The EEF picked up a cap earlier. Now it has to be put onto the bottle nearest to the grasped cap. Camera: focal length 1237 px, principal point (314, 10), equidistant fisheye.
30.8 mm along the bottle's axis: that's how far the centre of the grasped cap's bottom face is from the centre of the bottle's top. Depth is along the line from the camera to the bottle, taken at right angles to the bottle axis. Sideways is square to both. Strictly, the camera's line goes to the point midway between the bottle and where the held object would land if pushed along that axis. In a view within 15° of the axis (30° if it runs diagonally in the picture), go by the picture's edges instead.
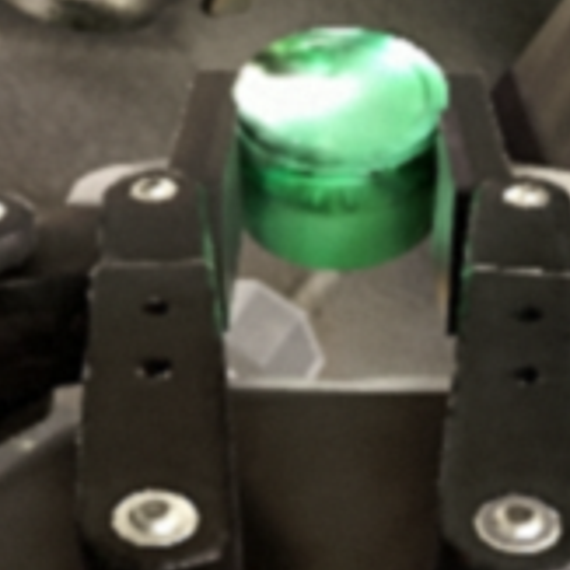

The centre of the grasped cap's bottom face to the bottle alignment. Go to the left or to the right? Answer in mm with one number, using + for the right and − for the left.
2.5
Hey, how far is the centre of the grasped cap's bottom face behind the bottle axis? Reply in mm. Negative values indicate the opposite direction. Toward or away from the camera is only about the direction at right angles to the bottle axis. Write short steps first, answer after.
Bottom at (338, 196), bottle at (253, 338)
Gap along the axis ≈ 30.8 mm
Pushed straight on, it lands at (251, 316)
Its miss has a component of 16.8 px away from the viewer
Scale that way ≈ 4.42 px/mm
Offset = 16.8 / 4.42 = 3.8 mm
Answer: 3.8
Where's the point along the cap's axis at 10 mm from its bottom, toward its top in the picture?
(338, 144)
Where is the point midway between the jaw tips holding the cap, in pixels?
(338, 132)
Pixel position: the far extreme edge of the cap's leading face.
(375, 132)
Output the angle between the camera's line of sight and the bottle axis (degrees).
44
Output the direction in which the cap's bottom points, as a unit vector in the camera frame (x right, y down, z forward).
[0.01, 0.82, 0.57]
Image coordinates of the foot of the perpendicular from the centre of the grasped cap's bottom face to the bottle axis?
(342, 219)
